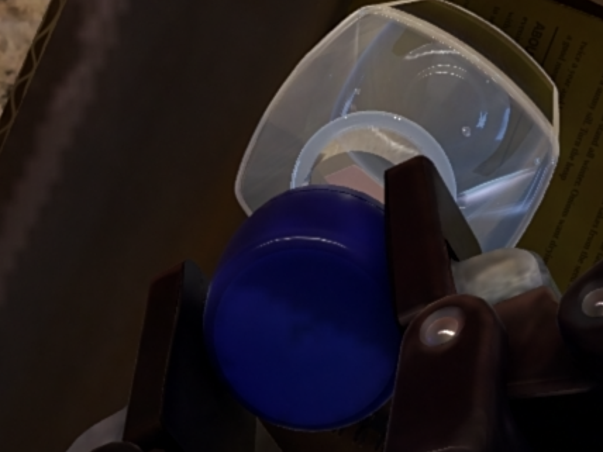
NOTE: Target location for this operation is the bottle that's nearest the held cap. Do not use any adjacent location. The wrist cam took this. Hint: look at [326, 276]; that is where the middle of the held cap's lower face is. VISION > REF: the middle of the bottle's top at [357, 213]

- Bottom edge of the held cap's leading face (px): [328, 368]
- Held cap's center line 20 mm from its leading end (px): [308, 331]
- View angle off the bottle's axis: 15.0°
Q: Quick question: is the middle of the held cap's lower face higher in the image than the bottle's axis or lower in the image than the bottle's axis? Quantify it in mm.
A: Lower, 2.8 mm
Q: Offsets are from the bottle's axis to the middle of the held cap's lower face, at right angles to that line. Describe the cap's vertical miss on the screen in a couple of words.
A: Too far down
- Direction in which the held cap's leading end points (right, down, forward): [0.08, -0.16, 0.98]
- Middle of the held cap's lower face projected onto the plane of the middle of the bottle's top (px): [362, 229]
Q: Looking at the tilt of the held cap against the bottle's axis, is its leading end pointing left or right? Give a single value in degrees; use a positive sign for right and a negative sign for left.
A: -3.6
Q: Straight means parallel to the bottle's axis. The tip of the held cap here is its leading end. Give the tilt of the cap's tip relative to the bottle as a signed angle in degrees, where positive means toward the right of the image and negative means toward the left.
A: -3.6°
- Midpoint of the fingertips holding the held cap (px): [320, 253]
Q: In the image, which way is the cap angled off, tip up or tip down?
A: Tip up
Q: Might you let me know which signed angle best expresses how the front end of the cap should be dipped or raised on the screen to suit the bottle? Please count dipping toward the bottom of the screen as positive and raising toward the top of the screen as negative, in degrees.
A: +7.3°
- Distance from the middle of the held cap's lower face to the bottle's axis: 2.9 mm
